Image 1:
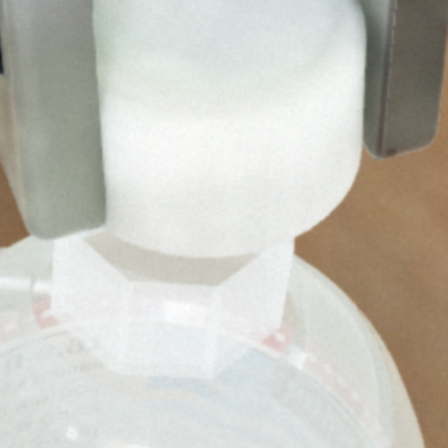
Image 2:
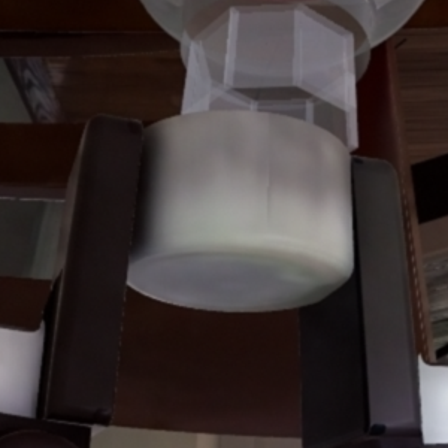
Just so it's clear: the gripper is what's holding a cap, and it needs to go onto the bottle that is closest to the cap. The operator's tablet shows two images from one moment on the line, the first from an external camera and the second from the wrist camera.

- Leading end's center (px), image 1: x=208, y=143
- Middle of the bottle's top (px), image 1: x=177, y=201
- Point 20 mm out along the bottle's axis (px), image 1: x=193, y=59
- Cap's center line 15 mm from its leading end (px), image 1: x=208, y=29
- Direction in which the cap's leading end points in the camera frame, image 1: [-0.05, 0.76, 0.65]
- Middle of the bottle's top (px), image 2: x=271, y=131
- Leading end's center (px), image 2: x=237, y=164
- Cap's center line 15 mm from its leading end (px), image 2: x=234, y=270
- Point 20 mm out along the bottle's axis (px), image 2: x=265, y=267
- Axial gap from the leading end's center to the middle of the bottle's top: 4.6 mm
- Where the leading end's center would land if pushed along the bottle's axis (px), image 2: x=239, y=136
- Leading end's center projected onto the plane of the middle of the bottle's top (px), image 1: x=204, y=174
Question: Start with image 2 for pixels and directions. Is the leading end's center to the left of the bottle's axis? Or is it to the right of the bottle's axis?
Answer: Left
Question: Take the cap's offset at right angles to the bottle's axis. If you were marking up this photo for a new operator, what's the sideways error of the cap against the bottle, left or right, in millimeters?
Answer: Left, 4.2 mm
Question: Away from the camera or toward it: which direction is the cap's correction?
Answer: Toward the camera.
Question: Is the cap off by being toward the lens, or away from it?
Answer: Away from the lens, 1.5 mm.
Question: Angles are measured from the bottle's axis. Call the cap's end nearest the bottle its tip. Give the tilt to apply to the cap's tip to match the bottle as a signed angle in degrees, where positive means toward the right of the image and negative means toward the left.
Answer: +2°
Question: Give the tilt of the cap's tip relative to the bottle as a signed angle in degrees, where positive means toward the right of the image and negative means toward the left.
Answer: -2°
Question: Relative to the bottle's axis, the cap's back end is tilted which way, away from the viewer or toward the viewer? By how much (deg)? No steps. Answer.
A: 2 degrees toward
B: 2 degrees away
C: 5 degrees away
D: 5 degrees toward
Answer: C
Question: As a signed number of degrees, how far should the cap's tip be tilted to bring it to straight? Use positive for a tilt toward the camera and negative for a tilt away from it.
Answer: -5°
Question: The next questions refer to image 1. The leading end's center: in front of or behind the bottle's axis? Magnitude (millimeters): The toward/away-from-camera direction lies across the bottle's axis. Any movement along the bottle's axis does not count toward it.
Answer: Behind, 3.9 mm
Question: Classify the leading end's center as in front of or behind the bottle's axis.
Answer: Behind
